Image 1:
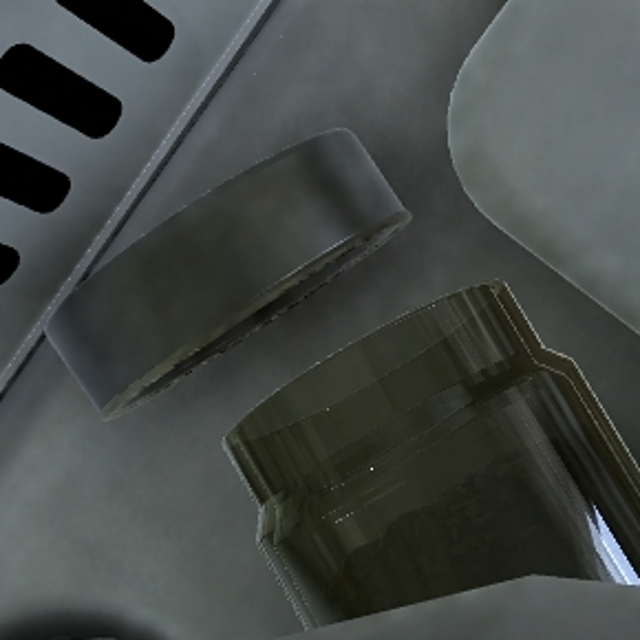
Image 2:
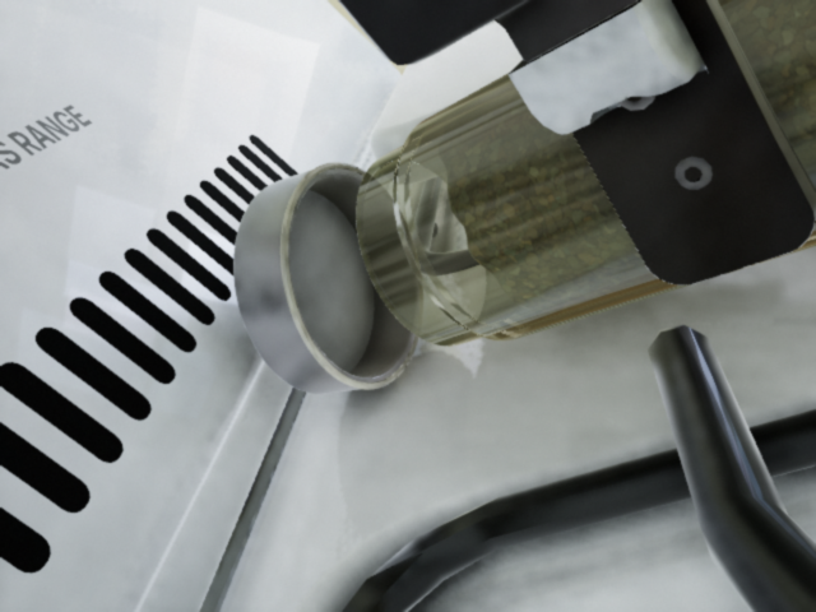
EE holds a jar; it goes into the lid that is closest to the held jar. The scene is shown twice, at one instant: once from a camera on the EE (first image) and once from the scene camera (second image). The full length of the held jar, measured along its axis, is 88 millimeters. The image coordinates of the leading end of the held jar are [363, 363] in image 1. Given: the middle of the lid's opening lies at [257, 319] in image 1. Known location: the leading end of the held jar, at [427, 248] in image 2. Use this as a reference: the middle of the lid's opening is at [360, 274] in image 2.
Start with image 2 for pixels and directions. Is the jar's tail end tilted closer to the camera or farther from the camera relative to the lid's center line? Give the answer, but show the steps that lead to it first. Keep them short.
If it were straight, the jar would be seen about 60° from end-on
It's seen about 54° from end-on
Its tail end leans 60 - 54 = 6° closer to the camera, so its leading end points farther from the camera
Final answer: Closer
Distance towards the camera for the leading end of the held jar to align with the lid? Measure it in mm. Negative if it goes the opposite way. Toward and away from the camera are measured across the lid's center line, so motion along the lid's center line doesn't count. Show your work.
Image 2: leading end at [427, 248], lid at [360, 274]
Image 1: leading end at [363, 363], lid at [257, 319]
Let g be the gap along the axis, d the offset away from image 2's camera, and s the offset downward in image 2
s ≈ -2.1 mm
In image 2 it looks 14.0 mm out along the axis: 0.82 g + 0.57 d = 14.0
In image 1 it looks 7.8 mm across the axis (right is positive): 0.98 d - 0.2 s = 7.8
Solving: g = 11.8 mm, d = 7.5 mm
Final answer: +7.5
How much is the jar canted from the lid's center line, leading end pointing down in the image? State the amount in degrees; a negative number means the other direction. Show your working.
Leading end at [427, 248]
50 mm back along its center line: [660, 149]
If it were straight, that would be at [681, 189]
The difference has a component of 43.3 px up in the image
At about 6.13 px/mm, that's 43.3 / 6.13 = 7.1 mm
Its tail end leans asin(7.1 / 50) = 8° that way, so its leading end points down in the image
Final answer: +8
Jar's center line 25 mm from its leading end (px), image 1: [465, 537]
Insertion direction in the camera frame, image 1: [-0.56, -0.83, -0.05]
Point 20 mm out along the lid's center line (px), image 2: [447, 255]
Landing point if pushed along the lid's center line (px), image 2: [378, 259]
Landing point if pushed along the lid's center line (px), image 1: [310, 284]
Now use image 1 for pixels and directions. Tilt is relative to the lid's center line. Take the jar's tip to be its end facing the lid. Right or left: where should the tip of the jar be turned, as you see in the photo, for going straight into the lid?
left
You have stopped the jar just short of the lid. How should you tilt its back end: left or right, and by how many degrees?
Right, 4°
